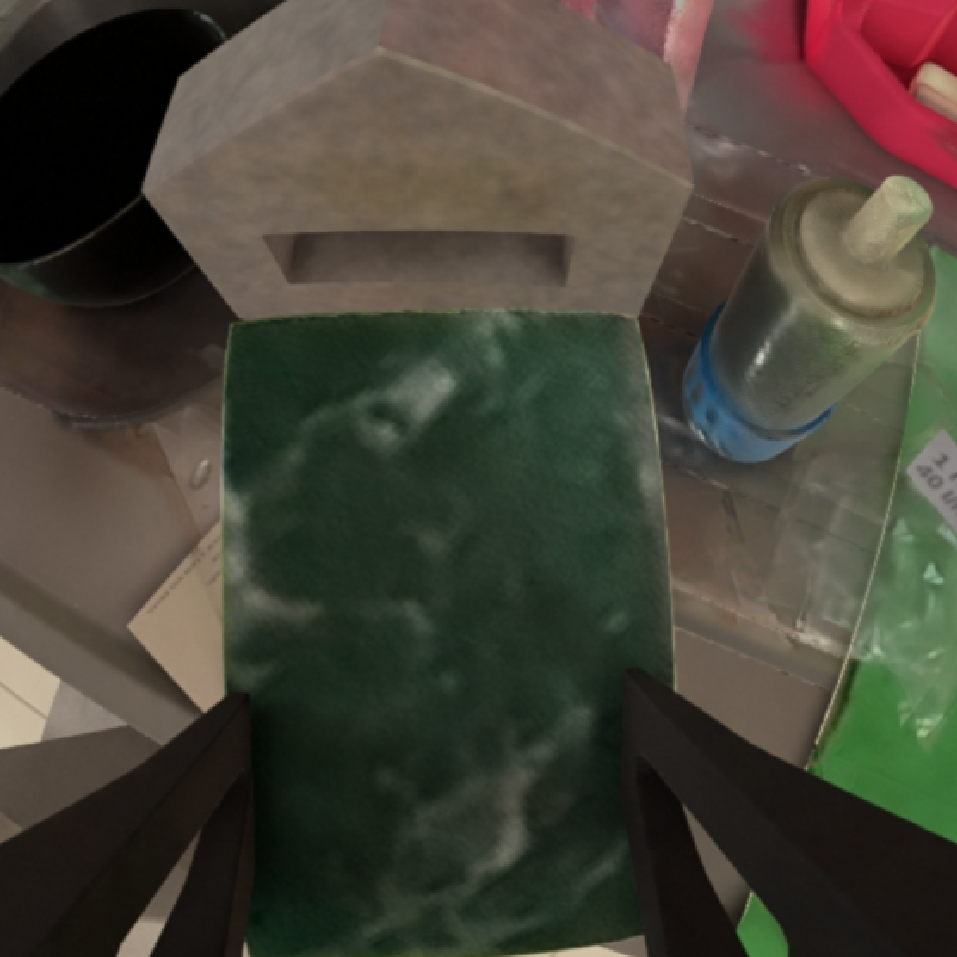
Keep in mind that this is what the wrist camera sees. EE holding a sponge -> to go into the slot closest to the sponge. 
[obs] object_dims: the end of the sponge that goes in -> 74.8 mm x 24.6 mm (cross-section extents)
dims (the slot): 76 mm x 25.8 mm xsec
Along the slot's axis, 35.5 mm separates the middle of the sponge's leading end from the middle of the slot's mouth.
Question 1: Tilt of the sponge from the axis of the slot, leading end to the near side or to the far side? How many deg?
near side, 1°
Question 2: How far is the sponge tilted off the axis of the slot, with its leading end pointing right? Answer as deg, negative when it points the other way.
-6
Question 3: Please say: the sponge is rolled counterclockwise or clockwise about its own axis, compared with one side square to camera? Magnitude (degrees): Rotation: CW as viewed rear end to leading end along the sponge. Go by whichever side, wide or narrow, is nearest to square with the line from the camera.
clockwise, 4°
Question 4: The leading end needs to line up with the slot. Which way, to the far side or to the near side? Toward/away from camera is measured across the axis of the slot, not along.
far side
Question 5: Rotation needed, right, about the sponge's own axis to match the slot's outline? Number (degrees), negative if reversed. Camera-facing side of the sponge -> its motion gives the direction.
-7
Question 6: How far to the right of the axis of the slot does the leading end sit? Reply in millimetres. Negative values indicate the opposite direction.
+4.3
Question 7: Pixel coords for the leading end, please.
(434, 333)
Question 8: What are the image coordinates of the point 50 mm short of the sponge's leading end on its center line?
(446, 599)
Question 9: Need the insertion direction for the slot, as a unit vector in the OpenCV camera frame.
[0.07, -0.98, 0.18]
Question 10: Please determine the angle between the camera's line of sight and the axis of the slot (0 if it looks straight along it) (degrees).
59°
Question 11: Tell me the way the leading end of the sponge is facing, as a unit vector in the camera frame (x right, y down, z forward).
[-0.04, -0.99, 0.16]
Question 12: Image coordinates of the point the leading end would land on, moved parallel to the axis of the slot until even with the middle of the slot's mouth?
(443, 186)
